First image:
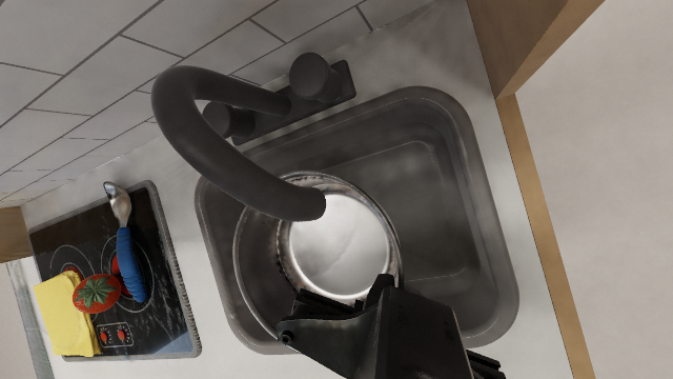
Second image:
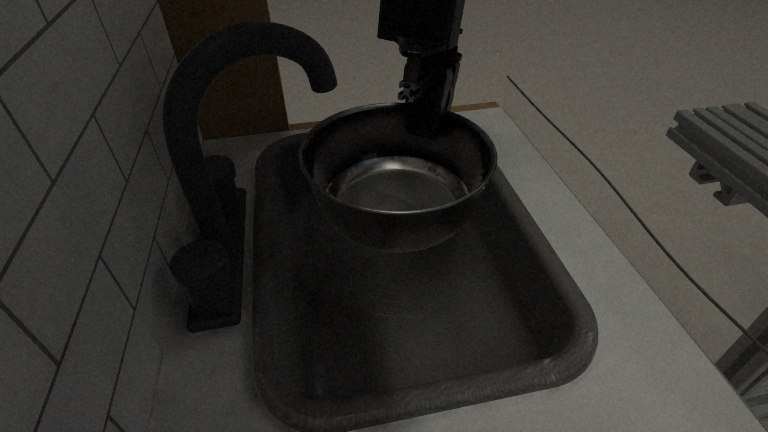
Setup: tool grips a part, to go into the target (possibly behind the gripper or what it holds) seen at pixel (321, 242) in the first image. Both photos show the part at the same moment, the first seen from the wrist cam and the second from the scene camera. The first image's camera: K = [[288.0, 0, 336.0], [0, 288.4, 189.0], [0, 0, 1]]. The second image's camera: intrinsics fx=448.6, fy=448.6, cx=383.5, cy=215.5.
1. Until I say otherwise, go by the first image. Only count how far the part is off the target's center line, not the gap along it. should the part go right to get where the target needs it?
no
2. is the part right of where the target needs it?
yes
